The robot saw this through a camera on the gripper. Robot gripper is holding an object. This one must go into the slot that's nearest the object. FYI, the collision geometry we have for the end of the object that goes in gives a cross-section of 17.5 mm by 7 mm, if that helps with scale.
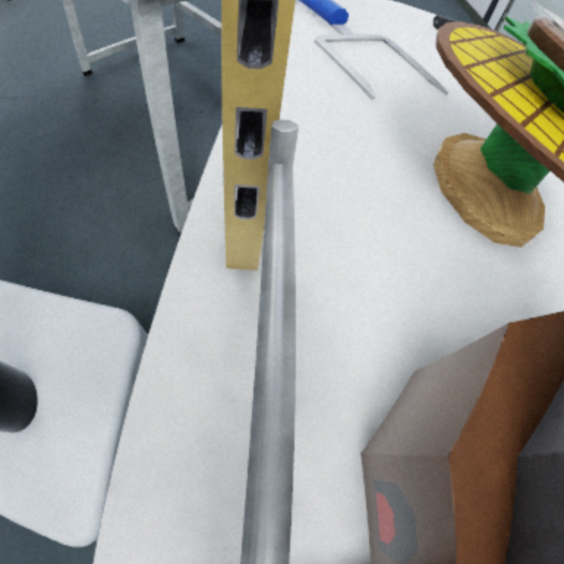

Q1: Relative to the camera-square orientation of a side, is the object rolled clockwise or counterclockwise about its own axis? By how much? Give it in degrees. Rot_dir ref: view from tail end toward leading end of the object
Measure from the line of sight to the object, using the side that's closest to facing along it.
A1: 5° clockwise
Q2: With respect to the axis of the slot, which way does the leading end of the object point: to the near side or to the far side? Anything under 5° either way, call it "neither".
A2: far side
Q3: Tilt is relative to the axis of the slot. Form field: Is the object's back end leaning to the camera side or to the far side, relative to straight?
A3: The back end leans 12° to the camera side.
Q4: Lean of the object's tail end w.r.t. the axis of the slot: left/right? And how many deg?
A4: 1° left
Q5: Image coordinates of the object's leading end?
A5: (282,145)
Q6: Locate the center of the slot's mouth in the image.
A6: (249,135)
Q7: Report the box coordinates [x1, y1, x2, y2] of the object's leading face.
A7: [269, 118, 295, 170]
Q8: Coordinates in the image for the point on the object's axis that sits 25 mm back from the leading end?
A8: (281,200)
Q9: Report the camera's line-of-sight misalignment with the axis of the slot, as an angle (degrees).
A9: 42
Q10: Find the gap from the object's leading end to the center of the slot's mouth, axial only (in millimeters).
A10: 5
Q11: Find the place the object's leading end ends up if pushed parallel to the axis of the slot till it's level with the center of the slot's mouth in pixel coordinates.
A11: (282,134)
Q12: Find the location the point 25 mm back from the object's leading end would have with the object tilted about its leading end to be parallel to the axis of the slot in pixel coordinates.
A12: (282,215)
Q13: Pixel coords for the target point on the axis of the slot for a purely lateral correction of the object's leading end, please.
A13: (249,145)
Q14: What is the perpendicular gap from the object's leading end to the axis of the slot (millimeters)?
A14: 9
